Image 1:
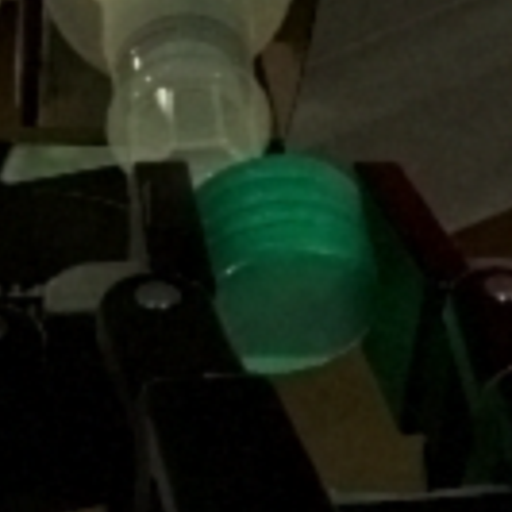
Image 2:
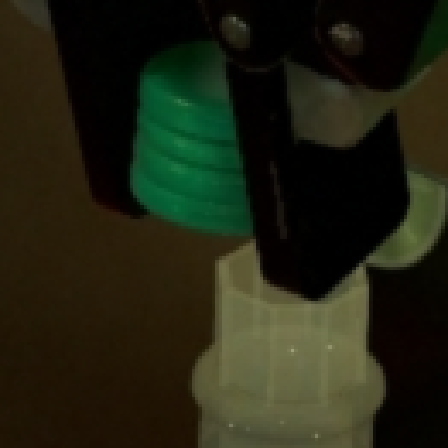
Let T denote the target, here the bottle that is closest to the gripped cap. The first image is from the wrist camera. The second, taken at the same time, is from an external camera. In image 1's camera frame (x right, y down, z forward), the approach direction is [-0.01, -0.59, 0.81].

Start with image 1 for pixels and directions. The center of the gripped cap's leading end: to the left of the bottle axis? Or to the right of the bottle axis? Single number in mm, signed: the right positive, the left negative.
9.5
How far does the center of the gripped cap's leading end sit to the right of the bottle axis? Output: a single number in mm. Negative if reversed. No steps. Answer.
9.5
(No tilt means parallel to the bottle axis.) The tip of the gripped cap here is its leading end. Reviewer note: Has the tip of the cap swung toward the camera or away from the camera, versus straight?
The tip has swung 6° toward the camera.
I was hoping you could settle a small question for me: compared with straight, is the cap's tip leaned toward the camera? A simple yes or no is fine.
Yes
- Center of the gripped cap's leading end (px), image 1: (270, 219)
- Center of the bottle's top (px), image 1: (197, 193)
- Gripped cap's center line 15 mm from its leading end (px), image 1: (283, 302)
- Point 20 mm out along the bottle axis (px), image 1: (209, 289)
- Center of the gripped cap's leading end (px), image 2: (229, 198)
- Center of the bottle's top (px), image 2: (293, 274)
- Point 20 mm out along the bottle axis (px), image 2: (298, 136)
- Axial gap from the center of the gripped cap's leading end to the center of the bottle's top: 8.5 mm
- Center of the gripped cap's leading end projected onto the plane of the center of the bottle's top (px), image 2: (227, 255)
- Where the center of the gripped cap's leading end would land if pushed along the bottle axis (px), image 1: (263, 181)
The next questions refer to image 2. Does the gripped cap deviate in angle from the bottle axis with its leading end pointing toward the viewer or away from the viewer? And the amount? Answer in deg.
Toward, 5°
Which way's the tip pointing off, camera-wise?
Toward the camera.
